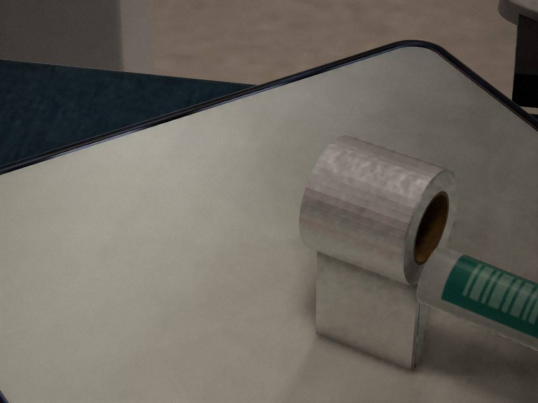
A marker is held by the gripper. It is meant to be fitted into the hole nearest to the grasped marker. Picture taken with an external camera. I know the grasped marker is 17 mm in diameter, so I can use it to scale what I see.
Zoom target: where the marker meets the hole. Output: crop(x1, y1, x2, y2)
crop(288, 153, 538, 403)
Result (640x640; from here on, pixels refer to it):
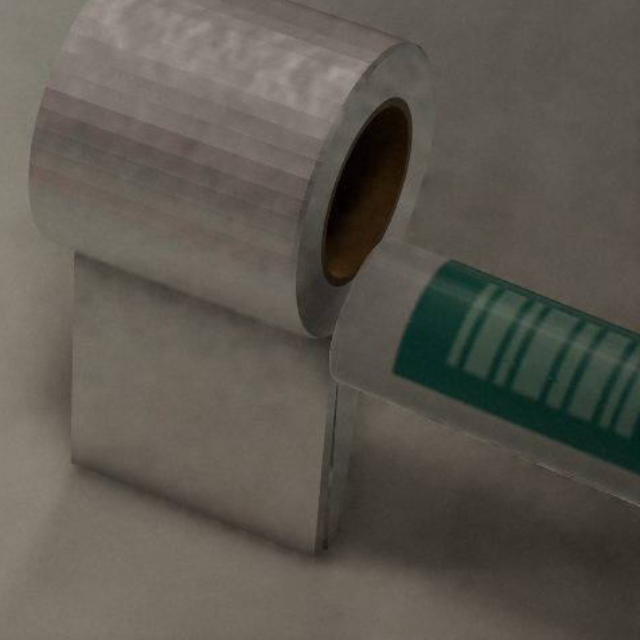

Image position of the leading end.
(362, 307)

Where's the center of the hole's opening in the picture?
(367, 192)

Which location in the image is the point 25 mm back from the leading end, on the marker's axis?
(573, 392)

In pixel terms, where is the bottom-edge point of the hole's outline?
(336, 277)

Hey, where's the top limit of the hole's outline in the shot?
(398, 106)

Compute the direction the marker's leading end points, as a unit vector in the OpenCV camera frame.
[-0.86, -0.35, 0.36]

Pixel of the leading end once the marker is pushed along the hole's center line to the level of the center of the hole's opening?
(334, 297)

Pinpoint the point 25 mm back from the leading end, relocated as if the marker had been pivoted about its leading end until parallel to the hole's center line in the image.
(572, 384)

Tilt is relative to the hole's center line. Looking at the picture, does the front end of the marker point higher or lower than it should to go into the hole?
higher

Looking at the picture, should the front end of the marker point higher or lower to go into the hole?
lower

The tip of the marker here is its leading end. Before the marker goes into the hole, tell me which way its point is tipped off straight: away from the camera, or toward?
Toward

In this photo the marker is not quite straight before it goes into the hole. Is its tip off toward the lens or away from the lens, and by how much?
Toward the lens, 3°
